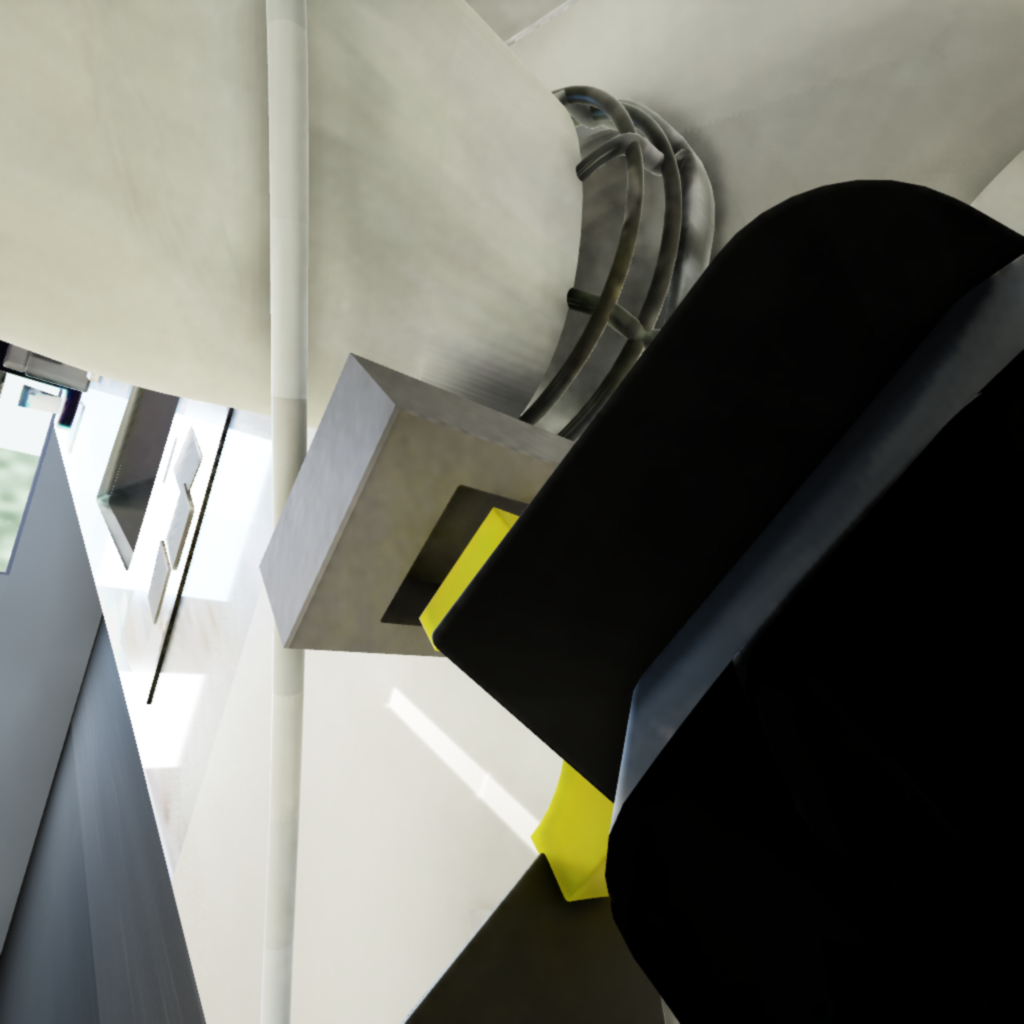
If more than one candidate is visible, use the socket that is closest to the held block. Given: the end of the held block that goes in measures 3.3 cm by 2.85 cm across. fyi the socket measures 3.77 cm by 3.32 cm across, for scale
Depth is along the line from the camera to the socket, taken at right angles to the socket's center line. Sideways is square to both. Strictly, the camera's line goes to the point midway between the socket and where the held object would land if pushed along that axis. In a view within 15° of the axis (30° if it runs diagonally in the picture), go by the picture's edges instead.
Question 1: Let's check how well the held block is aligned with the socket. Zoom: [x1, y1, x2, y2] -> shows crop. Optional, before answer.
[250, 390, 690, 830]
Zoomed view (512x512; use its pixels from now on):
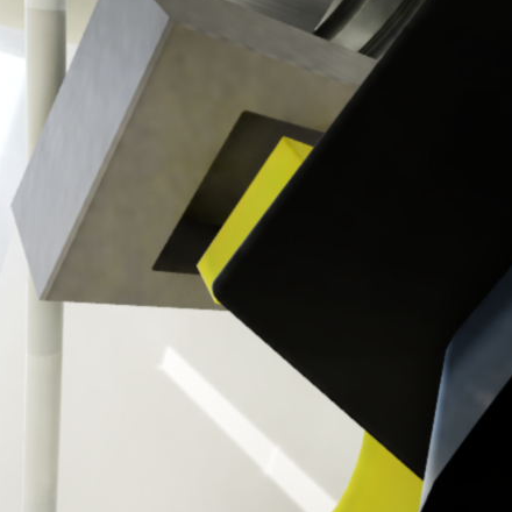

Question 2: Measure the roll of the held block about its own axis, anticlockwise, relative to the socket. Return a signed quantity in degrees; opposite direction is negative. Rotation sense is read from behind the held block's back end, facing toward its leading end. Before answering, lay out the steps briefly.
Across its leading end, its midline runs from [265, 279] to [343, 157]
Matched to the socket, that would run from [269, 279] to [339, 156]
So it's rolled about 4° clockwise
=> -4

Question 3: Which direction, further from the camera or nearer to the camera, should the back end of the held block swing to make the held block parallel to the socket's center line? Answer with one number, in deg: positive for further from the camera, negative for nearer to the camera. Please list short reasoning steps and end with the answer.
If it were straight, the held block would be seen about 49° from end-on
It's seen about 46° from end-on
Its back end leans 49 - 46 = 3° nearer to the camera, so its leading end points further from the camera
=> +3

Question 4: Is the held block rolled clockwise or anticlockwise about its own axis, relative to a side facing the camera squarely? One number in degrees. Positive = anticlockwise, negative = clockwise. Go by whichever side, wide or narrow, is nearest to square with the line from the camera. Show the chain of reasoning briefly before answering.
Across its leading end, its midline runs from [265, 279] to [343, 157]
Square to the camera, that would run from [242, 266] to [363, 174]
So it's rolled about 28° anticlockwise
=> +28

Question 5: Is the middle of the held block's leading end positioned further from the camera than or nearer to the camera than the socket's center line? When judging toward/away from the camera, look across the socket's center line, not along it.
further

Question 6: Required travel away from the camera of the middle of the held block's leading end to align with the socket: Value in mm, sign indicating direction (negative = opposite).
-5.5
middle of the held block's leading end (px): [303, 220]
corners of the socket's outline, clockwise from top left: [235, 107], [392, 151], [311, 285], [152, 270]
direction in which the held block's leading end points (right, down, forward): [-0.43, -0.49, 0.75]
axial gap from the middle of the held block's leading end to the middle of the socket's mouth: 1.3 mm
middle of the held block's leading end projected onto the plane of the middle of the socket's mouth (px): [300, 215]
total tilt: 3°
